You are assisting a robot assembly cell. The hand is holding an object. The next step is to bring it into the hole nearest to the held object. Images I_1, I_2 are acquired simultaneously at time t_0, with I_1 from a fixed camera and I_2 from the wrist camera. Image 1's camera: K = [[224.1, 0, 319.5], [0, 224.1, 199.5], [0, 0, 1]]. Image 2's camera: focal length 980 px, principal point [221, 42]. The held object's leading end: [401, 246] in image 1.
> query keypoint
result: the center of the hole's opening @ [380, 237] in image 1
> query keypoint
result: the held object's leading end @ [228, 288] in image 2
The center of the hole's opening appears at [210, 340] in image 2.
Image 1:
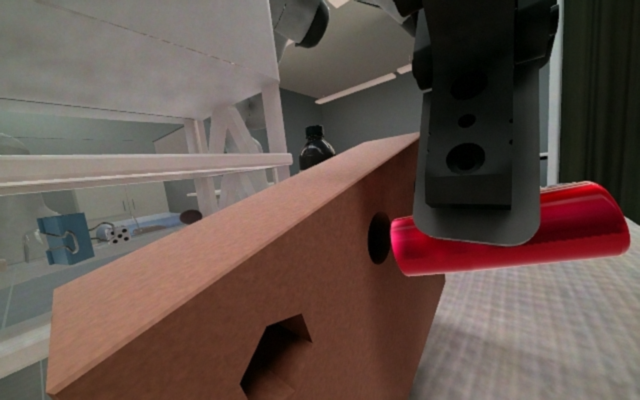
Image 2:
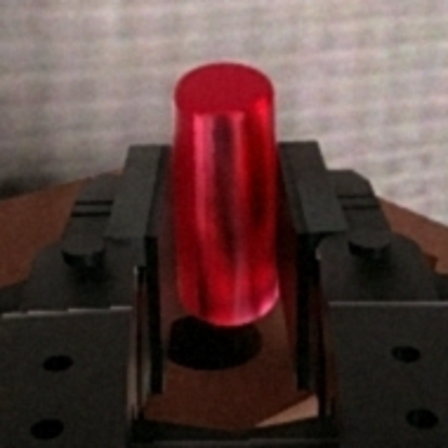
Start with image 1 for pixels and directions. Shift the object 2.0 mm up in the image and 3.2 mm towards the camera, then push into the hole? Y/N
No. That move goes the wrong way. Swing the object's back end 16 degrees down in the image and 2 degrees towards the camera, pivoting on its leading end. Move the object 2.0 mm up in the image and 3.2 mm away from the camera. Then push it straight in.
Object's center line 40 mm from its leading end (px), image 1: [598, 217]
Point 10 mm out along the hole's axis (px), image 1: [410, 241]
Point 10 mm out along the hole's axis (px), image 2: [210, 287]
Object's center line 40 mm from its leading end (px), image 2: [223, 92]
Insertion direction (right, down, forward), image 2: [0.00, 0.97, 0.25]
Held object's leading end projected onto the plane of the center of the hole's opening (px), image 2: [228, 333]
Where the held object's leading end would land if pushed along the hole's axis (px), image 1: [375, 242]
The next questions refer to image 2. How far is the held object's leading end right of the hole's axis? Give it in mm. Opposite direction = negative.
3.1
